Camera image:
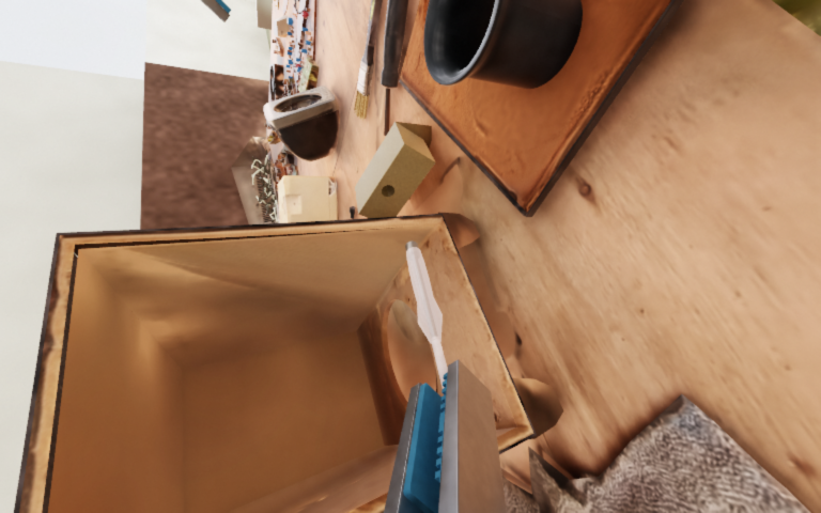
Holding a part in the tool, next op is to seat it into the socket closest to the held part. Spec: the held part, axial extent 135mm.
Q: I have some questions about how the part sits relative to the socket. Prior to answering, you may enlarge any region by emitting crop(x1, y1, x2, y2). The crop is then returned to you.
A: crop(310, 160, 450, 300)
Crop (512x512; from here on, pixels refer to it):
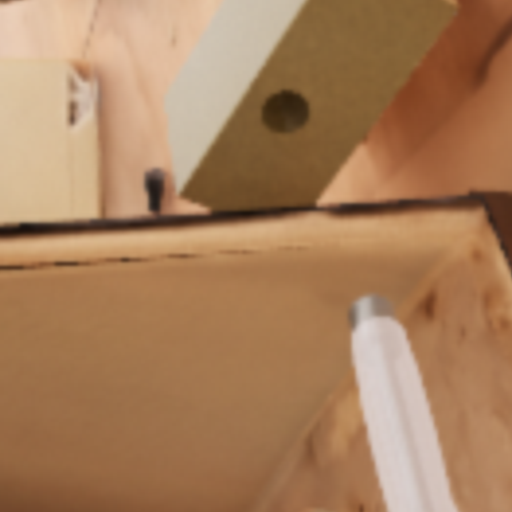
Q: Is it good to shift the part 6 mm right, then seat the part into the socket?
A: No. That move goes the wrong way. Move the part 6 mm left. Then slide it straight in.
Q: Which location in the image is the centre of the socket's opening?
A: (285, 112)
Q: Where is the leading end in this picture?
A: (371, 311)
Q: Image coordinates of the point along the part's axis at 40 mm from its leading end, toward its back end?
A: (410, 468)
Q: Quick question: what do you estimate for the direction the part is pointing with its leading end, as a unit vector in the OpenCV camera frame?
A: [-0.16, -0.65, 0.74]
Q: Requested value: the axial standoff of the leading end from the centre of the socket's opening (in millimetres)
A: 74 mm
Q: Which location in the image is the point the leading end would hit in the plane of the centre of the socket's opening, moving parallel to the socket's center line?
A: (309, 106)
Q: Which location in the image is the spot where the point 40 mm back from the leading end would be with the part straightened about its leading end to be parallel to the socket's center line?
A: (418, 471)
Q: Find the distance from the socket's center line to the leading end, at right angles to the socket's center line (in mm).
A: 6 mm
